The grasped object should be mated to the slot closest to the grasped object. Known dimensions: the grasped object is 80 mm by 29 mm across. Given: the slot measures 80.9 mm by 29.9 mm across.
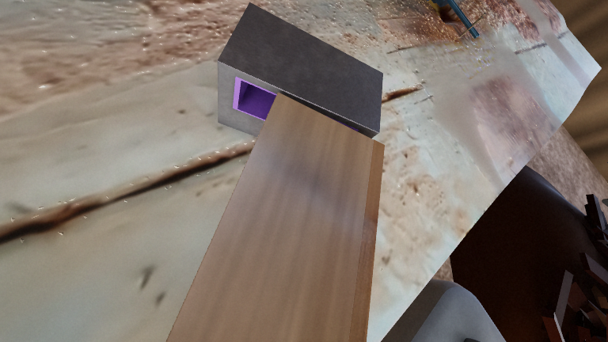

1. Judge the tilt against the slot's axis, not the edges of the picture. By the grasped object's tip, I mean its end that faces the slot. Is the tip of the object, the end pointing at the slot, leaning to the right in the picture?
Yes
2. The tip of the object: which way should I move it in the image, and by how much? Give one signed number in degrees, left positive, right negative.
3°
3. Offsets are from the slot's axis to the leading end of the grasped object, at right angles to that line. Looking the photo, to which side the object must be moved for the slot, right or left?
Left
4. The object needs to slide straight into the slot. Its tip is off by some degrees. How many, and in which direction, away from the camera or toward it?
3 degrees, away from the camera.
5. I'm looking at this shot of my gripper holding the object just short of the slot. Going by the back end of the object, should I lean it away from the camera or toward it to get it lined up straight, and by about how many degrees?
Away from the camera, 3°
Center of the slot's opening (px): (294, 118)
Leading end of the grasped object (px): (324, 131)
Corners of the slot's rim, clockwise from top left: (241, 80), (353, 129), (333, 147), (237, 109)
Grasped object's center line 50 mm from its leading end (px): (308, 195)
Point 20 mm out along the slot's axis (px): (288, 141)
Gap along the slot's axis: 5.0 mm
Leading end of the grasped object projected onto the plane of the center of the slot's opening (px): (326, 125)
